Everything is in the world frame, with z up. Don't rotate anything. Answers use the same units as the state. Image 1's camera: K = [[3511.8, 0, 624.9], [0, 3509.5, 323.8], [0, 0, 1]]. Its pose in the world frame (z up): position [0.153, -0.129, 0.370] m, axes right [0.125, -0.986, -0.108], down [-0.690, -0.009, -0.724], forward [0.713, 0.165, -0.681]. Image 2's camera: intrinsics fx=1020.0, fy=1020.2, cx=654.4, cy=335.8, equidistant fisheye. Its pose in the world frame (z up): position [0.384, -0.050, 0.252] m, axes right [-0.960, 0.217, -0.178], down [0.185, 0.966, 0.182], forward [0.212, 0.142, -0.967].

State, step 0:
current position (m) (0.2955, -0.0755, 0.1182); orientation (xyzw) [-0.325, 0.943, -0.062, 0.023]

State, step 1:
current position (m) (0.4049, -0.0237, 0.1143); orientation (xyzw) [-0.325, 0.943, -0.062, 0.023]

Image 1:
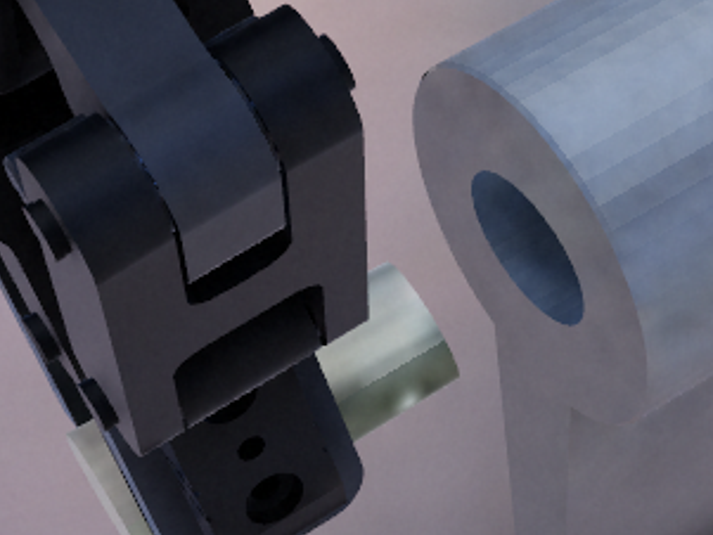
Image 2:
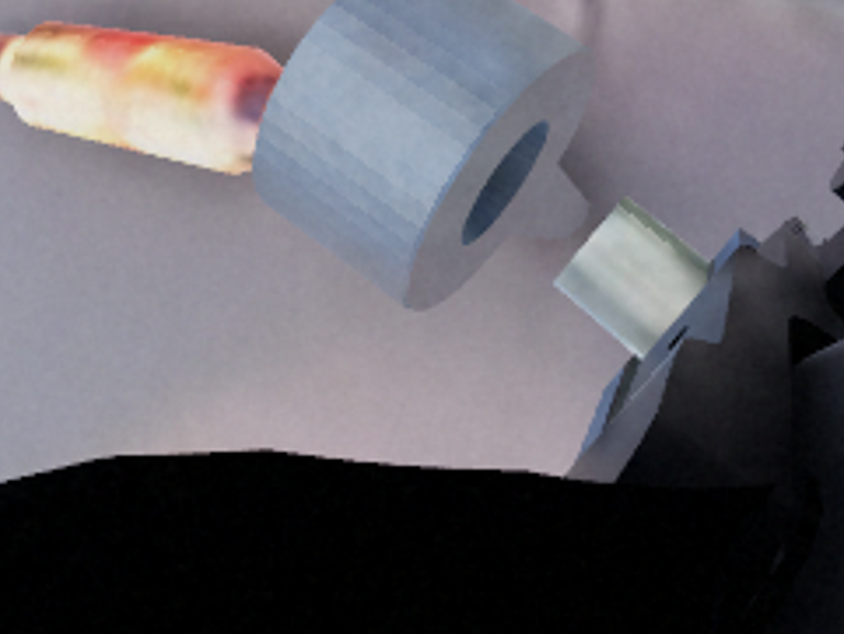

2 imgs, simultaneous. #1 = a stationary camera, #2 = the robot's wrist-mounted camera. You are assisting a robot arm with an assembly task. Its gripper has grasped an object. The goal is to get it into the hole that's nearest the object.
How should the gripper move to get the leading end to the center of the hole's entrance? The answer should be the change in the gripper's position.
(0.0097, -0.0104, 0.0018)
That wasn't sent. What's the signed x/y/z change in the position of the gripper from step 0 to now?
(0.1094, 0.0518, -0.0039)
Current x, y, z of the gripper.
(0.4049, -0.0237, 0.1143)
